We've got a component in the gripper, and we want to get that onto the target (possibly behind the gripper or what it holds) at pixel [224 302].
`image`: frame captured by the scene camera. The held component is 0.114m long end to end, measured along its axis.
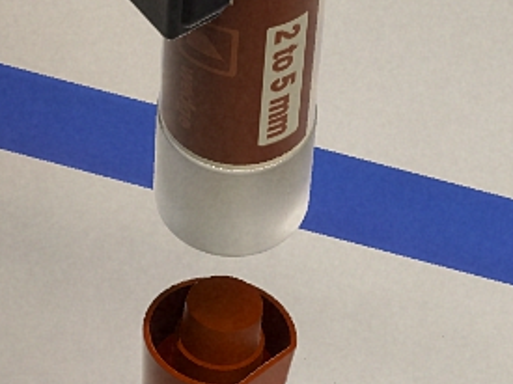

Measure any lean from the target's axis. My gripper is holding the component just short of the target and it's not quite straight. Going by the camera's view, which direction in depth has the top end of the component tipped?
Toward the camera
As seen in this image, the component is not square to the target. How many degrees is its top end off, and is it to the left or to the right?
3 degrees, to the left
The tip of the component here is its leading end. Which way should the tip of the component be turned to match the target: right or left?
Left
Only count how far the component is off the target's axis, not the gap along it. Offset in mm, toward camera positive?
2.3 mm
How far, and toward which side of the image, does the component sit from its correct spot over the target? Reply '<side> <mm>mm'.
left 1.2mm
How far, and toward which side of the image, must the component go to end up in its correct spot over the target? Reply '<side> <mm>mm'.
right 1.2mm
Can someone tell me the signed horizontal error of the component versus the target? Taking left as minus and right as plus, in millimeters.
-1.2 mm
